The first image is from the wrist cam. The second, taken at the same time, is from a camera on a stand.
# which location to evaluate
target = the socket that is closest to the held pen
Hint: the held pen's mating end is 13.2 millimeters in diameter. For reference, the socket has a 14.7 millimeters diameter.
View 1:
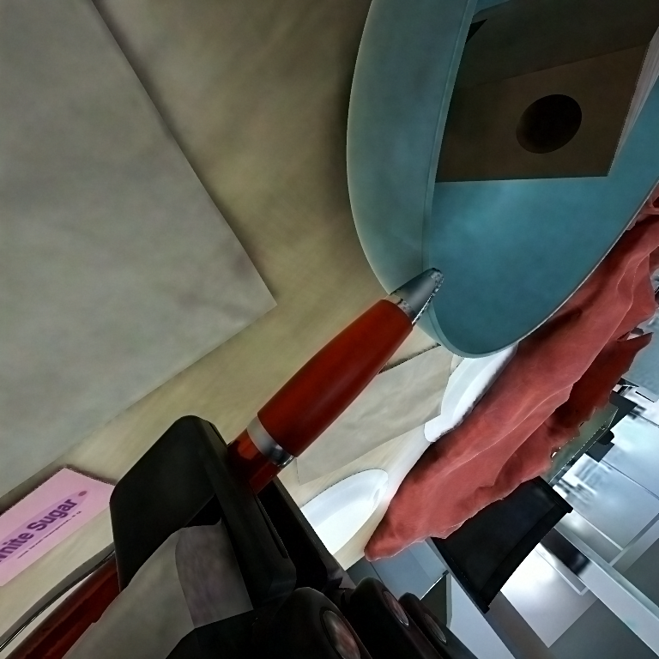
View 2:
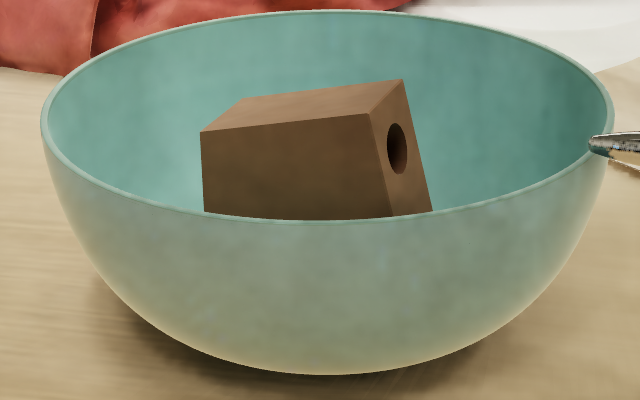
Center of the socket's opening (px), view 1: (546, 126)
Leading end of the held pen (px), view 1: (437, 273)
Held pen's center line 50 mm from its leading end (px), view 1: (285, 426)
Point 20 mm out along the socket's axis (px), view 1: (516, 172)
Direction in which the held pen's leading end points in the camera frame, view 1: [0.71, -0.69, 0.16]
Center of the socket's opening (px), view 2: (397, 148)
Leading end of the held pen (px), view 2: (589, 143)
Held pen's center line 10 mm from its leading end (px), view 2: (627, 147)
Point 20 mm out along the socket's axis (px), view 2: (464, 142)
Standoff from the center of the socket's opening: 53.7 mm
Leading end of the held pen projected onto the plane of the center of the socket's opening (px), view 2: (403, 160)
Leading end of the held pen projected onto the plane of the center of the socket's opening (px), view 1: (525, 138)

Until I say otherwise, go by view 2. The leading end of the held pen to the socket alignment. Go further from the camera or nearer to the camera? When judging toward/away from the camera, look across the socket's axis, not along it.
Nearer

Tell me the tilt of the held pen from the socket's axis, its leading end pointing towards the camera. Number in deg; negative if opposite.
1

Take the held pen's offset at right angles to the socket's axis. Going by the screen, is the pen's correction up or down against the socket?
The correction is up on the screen.

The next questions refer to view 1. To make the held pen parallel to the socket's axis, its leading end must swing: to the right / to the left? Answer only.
Left

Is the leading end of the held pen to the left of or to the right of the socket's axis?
Left

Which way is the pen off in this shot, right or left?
It's off to the left.

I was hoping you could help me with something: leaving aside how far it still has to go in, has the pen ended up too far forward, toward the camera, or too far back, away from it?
back

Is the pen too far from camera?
Yes
